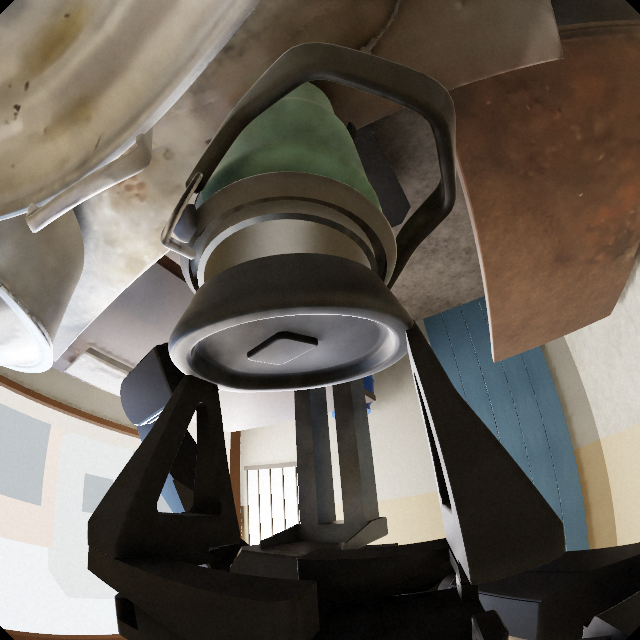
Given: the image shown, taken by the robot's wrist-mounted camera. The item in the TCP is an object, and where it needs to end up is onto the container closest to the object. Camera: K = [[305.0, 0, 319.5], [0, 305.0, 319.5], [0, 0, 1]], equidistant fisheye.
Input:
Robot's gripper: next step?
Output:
Swing the object's tail end 3 degrees left and 7 degrees closer to the camera, pivoting on its leading end. Shift the object 7.0 mm closer to the camera. Then slide it straight on.

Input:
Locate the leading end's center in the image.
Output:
(287, 315)

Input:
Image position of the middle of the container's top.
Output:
(287, 287)

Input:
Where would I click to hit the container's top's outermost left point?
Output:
(198, 288)

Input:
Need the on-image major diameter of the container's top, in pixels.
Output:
180 px

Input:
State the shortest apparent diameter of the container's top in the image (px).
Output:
120 px

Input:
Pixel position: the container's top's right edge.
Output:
(376, 287)

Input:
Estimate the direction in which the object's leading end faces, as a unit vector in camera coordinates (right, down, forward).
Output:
[-0.11, -0.89, 0.43]

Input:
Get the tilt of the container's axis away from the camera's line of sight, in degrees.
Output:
50 degrees

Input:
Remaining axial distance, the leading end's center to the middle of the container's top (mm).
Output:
8.3 mm

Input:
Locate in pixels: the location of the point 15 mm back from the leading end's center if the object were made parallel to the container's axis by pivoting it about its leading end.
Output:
(287, 350)

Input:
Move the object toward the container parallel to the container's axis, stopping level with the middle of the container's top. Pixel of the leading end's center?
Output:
(287, 298)
